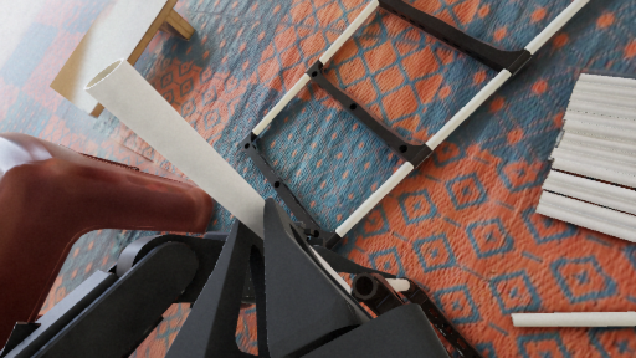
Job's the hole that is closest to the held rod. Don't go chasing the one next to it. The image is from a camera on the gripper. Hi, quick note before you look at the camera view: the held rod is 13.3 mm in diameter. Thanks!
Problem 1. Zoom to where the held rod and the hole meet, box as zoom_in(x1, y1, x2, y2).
zoom_in(290, 228, 420, 358)
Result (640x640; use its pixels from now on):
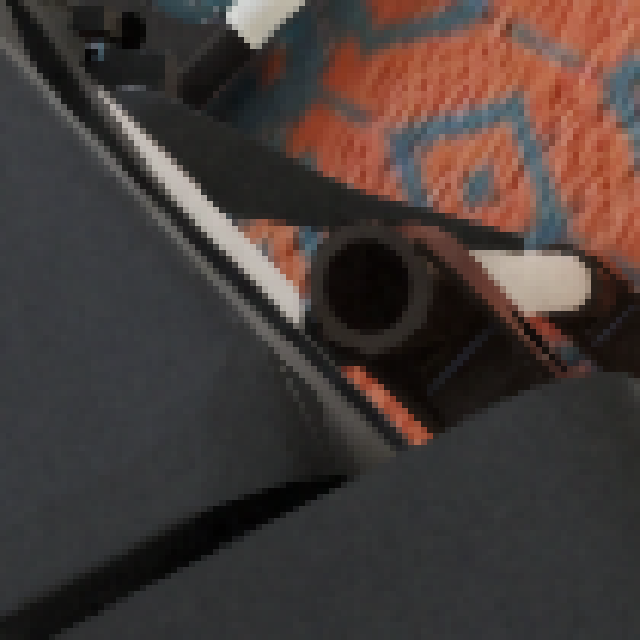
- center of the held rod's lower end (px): (255, 317)
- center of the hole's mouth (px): (367, 285)
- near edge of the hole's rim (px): (411, 284)
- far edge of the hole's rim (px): (324, 287)
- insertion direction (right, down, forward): [0.41, 0.31, 0.86]
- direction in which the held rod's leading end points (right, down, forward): [0.42, 0.60, 0.68]
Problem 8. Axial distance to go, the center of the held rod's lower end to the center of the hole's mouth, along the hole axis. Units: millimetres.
Hard to tell from this far: roughly 21 to 46 mm. A closer look would settle it.
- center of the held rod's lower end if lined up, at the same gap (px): (313, 286)
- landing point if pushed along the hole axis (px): (314, 313)
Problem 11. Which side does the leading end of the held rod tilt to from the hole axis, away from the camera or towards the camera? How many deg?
Can't tell exactly from this view: probably between 40° towards and 18° away. I'd look again from closer, or from another side.
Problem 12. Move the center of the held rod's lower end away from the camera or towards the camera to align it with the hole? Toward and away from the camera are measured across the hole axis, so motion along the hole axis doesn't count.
towards
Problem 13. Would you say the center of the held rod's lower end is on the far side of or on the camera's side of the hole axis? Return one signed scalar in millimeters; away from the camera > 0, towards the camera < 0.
9
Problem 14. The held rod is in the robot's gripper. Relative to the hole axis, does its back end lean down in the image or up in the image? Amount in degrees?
Can't tell exactly from this view: probably between 52° up and 6° down. A closer look or another angle would help.
